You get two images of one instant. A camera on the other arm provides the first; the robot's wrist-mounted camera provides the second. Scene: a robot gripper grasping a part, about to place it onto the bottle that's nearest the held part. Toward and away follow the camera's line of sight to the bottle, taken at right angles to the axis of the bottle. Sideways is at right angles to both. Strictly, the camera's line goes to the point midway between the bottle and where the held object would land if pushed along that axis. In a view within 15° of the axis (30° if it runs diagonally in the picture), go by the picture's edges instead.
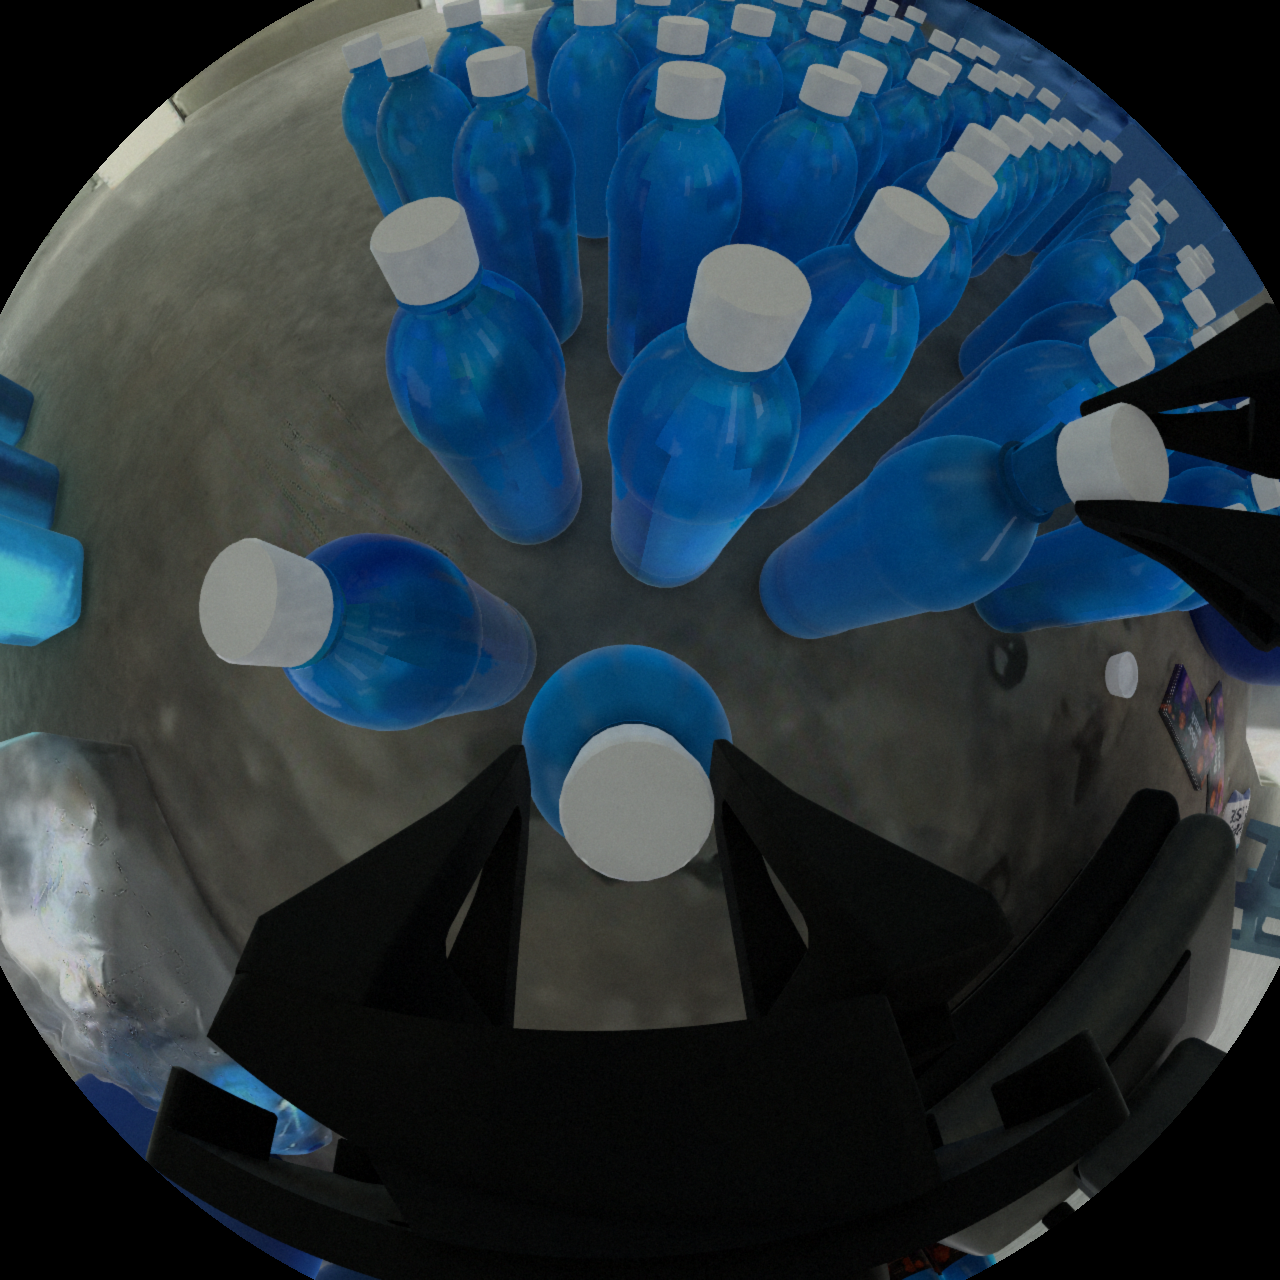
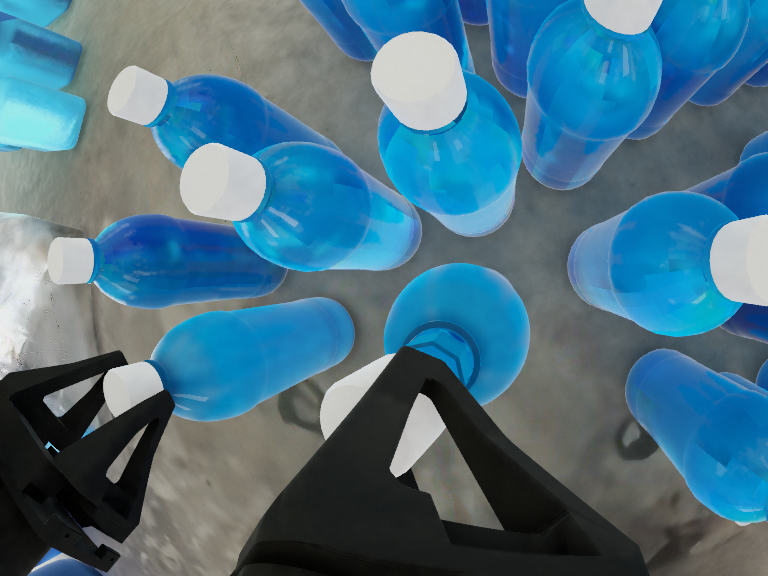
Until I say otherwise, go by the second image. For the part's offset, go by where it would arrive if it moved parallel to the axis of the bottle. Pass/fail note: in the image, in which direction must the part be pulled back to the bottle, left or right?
Right
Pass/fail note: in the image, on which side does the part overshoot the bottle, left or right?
Left
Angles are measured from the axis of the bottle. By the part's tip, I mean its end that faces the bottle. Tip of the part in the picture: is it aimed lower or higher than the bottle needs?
higher
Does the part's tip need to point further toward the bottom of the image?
Yes
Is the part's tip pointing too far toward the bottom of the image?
No
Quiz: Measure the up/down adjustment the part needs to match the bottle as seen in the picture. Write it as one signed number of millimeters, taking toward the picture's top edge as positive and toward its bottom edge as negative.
+5 mm
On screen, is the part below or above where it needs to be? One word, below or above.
below
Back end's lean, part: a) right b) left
b
